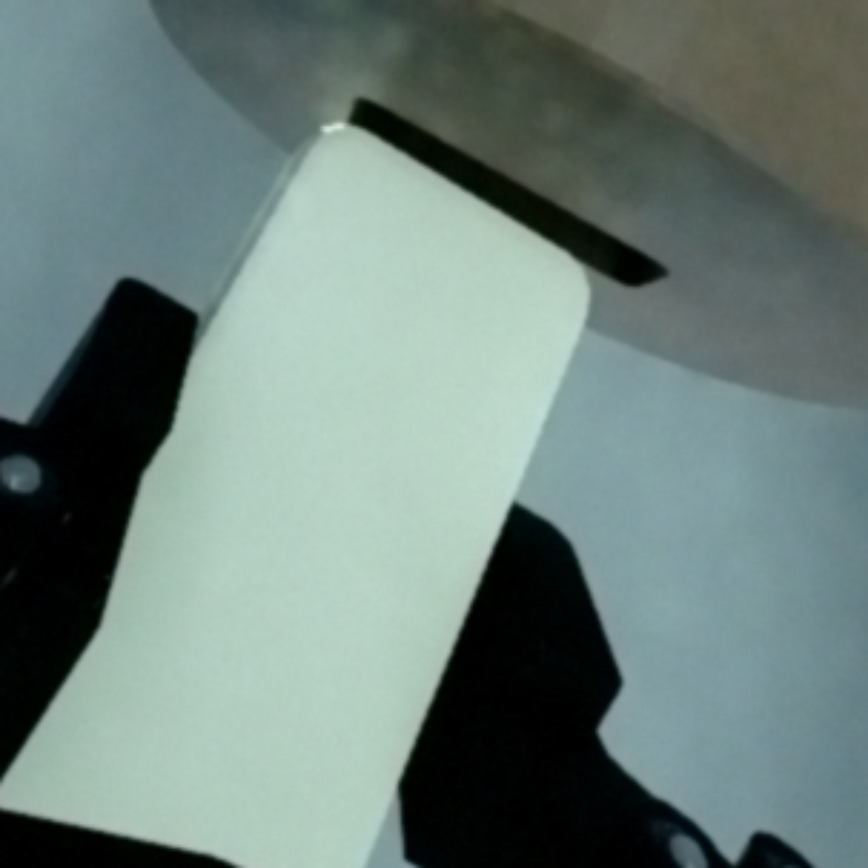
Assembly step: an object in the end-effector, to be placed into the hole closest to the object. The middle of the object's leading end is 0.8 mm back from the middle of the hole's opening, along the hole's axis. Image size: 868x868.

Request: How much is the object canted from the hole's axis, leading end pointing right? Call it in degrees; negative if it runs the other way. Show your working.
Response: Leading end at (453, 195)
30 mm back along its center line: (291, 523)
If it were straight, that would be at (290, 522)
The difference has a component of 1.4 px right
At about 12.24 px/mm, that's 1.4 / 12.24 = 0.1 mm
Its back end leans asin(0.1 / 30) = 0° that way
=> 0
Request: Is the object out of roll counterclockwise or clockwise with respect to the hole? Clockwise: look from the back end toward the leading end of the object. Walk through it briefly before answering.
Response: Across its leading end, its midline runs from (327, 119) to (577, 270)
Matched to the hole, that would run from (325, 123) to (584, 268)
So it's rolled about 8° clockwise
=> Clockwise
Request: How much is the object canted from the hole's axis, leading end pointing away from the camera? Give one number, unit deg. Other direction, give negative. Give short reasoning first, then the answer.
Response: If it were straight, the object would be seen about 77° from end-on
It's seen about 77° from end-on
Its back end leans 77 - 77 = 0°
=> 0
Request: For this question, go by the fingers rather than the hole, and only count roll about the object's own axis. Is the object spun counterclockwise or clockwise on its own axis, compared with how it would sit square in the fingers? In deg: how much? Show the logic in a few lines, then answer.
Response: Across its leading end, its midline runs from (327, 119) to (577, 270)
Square in the fingers, that would run from (329, 117) to (574, 270)
So it's rolled about 3° counterclockwise
=> Counterclockwise, 3°
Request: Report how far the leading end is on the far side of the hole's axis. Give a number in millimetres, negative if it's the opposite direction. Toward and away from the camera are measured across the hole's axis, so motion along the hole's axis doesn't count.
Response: 4.9
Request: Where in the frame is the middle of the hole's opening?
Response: (499, 195)
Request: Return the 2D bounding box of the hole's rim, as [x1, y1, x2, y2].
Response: [344, 91, 677, 290]
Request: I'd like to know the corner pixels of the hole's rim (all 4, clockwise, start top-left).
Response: (355, 91), (677, 273), (630, 290), (344, 127)
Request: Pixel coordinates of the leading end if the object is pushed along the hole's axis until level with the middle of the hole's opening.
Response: (456, 187)
